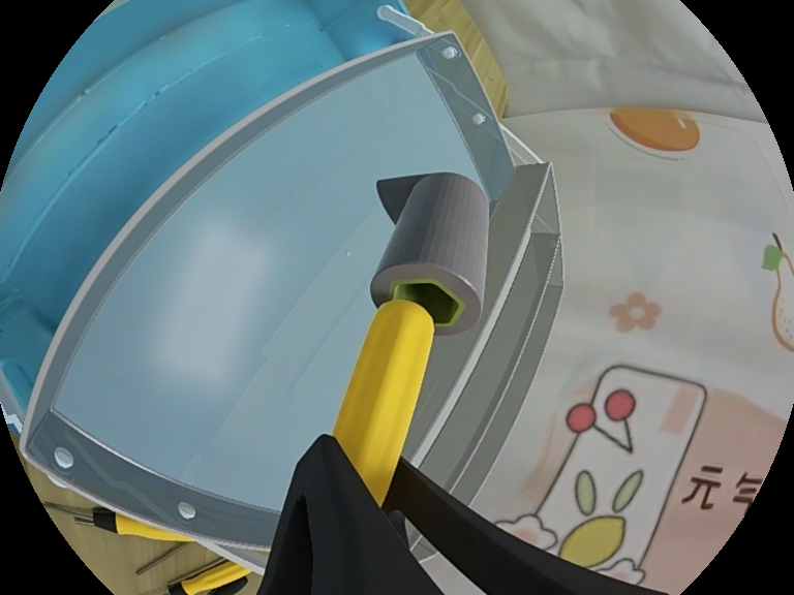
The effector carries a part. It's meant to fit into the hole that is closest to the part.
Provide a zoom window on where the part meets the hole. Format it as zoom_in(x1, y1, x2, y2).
zoom_in(280, 220, 550, 490)
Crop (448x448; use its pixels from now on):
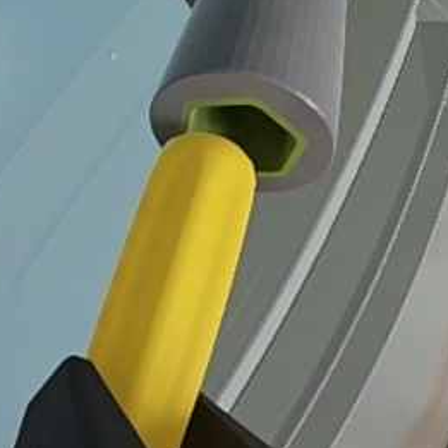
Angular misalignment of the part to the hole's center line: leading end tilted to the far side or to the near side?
Near side
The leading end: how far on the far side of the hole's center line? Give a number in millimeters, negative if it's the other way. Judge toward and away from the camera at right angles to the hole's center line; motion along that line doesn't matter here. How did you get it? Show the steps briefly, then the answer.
Leading end at [213, 145], hole at [239, 141]
Gap along the axis ≈ 0.8 mm
Pushed straight in, it lands at [214, 142]
Its miss has a component of 7.4 px to the far side
Scale that way ≈ 3.44 px/mm
Offset = 7.4 / 3.44 = 2.2 mm
=> 2.2
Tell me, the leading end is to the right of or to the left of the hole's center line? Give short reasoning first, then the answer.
Leading end at [213, 145], hole at [239, 141]
Gap along the axis ≈ 0.8 mm
Pushed straight in, it lands at [214, 142]
Its miss has a component of 23.8 px left
Scale that way ≈ 5.89 px/mm
Offset = 23.8 / 5.89 = 4.0 mm
=> Left
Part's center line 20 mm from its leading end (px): [179, 256]
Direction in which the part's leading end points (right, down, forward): [0.28, -0.84, 0.47]
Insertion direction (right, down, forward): [0.26, -0.76, 0.59]
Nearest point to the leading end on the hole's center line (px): [238, 145]
